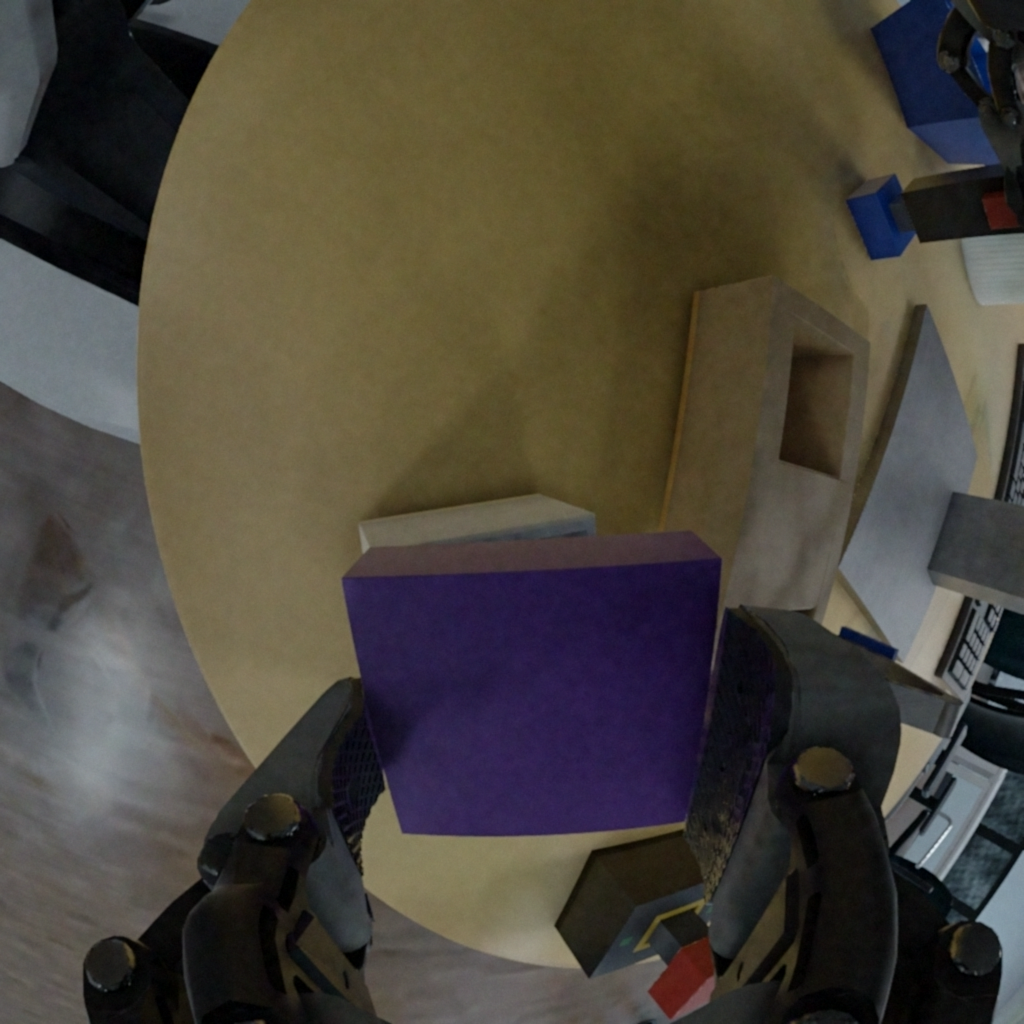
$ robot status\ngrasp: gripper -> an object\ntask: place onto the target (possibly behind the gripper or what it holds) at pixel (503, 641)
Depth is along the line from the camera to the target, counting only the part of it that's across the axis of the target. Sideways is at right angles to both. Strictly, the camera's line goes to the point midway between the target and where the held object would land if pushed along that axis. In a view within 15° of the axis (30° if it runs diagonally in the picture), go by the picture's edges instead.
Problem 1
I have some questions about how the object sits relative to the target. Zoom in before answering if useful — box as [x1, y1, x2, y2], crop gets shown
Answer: [150, 390, 770, 1010]
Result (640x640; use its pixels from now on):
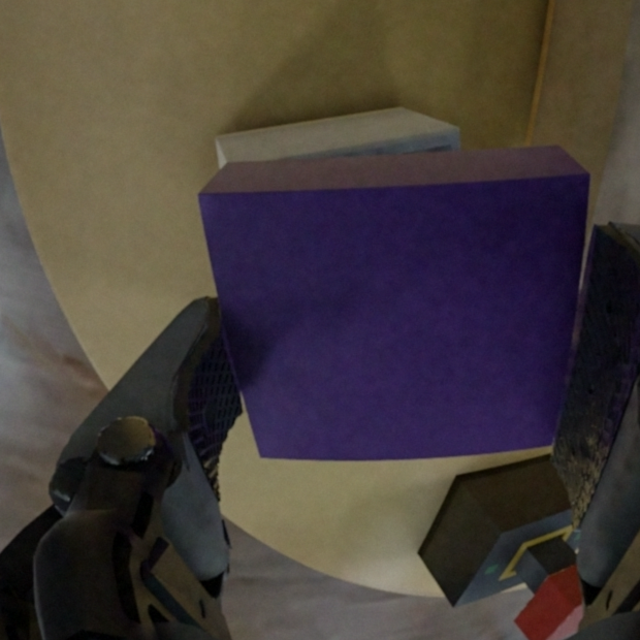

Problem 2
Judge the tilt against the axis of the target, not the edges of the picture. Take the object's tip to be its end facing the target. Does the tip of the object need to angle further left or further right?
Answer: Further left

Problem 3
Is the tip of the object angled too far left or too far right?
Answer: Too far right
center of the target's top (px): (365, 259)
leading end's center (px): (399, 300)
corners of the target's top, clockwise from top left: (231, 169), (462, 129), (464, 321), (270, 378)
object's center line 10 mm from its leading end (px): (400, 327)
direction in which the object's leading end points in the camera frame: [0.03, -0.24, 0.97]
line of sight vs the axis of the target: 33 degrees
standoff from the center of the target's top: 21 mm
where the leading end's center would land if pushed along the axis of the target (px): (363, 261)
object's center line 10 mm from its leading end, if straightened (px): (421, 323)
